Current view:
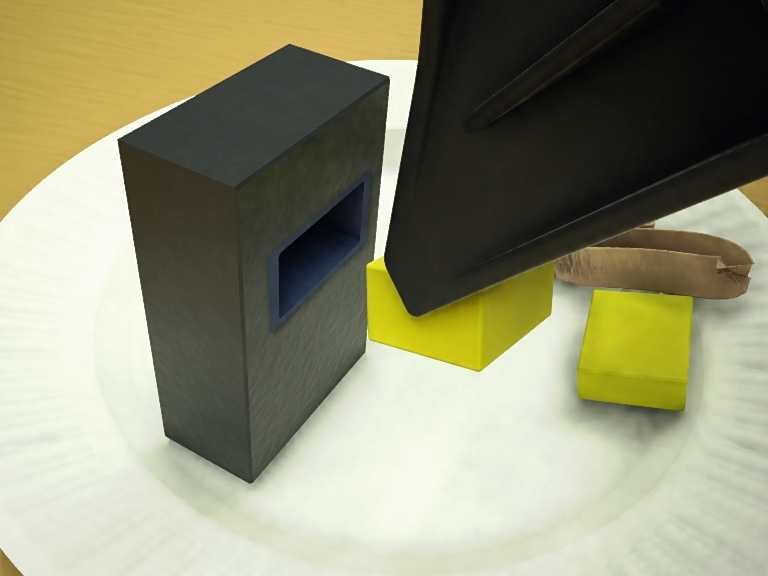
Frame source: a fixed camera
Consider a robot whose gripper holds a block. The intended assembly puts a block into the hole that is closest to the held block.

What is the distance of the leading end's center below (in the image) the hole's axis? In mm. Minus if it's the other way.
-1.1
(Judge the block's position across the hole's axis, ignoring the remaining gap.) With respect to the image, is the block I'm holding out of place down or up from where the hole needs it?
up
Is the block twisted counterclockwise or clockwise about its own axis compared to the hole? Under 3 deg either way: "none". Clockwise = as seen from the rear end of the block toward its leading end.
Clockwise
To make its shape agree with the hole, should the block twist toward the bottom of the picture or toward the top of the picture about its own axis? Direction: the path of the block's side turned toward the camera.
Down
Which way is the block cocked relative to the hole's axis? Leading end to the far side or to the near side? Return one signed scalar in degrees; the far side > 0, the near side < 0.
14
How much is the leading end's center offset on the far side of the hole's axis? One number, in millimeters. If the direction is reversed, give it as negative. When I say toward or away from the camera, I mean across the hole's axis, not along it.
2.8
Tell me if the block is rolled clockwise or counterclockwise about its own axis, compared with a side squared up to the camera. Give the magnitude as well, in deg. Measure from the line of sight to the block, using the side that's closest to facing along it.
25 deg counterclockwise
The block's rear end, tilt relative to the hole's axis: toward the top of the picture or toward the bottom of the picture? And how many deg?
8 deg up
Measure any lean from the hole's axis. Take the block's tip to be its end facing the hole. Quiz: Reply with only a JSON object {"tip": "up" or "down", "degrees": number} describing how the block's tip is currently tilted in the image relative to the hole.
{"tip": "down", "degrees": 8}
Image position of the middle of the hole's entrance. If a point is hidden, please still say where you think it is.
(323, 247)
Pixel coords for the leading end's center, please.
(410, 278)
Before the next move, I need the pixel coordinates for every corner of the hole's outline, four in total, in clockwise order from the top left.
(278, 254), (364, 180), (359, 242), (279, 320)
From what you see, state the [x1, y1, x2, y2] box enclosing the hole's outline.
[278, 180, 364, 320]
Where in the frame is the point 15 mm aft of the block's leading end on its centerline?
(474, 293)
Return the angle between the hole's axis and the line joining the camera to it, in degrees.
65
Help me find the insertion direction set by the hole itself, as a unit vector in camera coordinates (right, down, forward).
[-0.87, -0.37, 0.33]
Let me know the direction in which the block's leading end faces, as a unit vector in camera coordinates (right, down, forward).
[-0.82, -0.20, 0.54]
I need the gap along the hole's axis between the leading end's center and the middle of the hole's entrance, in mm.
19.4
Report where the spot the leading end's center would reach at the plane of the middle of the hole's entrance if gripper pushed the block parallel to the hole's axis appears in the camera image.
(330, 245)
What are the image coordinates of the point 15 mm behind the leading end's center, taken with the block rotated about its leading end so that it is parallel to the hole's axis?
(476, 306)
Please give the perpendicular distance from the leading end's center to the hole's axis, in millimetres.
3.0
